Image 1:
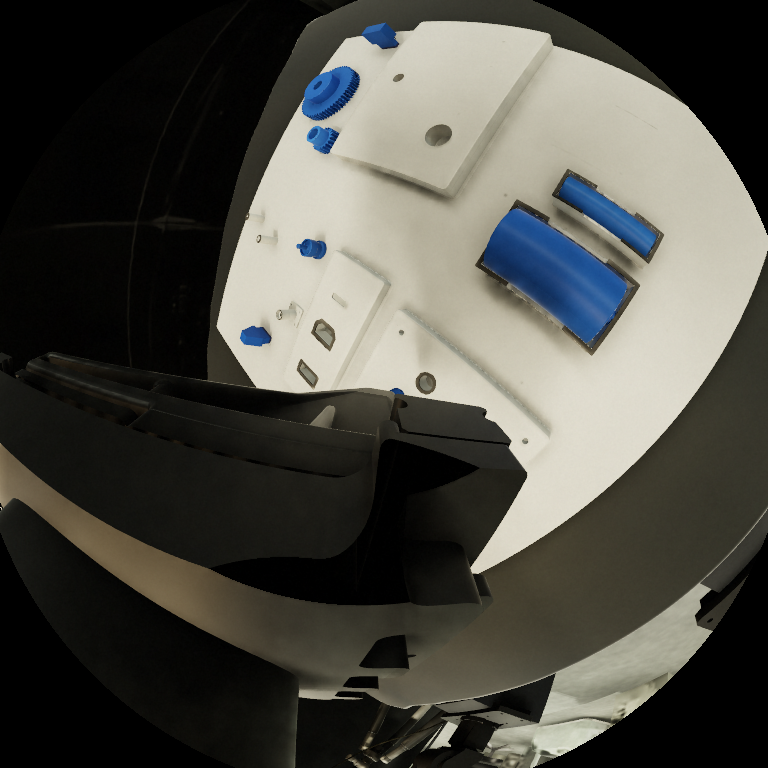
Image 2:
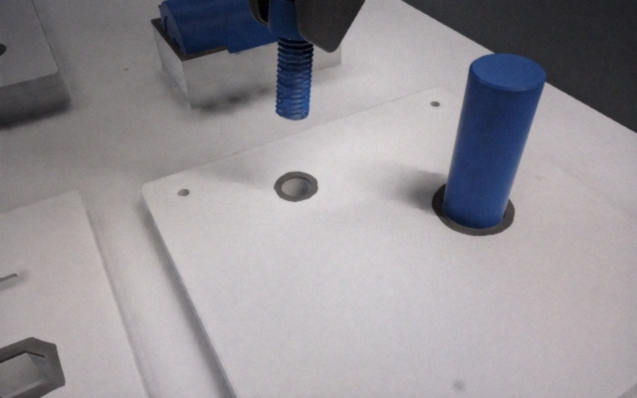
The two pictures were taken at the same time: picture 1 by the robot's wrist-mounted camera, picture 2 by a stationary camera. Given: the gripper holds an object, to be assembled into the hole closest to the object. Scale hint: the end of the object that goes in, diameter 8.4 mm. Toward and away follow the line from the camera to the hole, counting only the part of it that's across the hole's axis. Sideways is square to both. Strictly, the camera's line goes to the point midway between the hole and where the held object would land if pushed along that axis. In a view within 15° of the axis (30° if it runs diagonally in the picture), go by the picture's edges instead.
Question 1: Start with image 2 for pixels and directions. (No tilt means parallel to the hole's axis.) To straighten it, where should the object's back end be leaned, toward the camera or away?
It should be leaned toward the camera.
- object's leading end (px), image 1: (397, 395)
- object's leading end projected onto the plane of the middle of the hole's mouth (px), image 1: (421, 385)
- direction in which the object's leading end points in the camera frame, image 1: [0.42, -0.24, 0.88]
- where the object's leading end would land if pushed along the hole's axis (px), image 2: (297, 192)
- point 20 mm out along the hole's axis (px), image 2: (292, 128)
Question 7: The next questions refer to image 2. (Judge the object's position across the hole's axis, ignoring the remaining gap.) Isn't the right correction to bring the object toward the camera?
No
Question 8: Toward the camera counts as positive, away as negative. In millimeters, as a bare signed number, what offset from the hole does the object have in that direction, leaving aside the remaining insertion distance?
3.0
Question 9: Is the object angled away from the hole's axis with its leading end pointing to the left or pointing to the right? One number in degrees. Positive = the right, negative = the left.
-6.7
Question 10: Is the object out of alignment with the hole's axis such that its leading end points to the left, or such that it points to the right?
left
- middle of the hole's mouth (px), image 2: (296, 186)
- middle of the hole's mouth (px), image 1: (425, 383)
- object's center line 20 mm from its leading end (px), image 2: (297, 32)
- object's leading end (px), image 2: (292, 113)
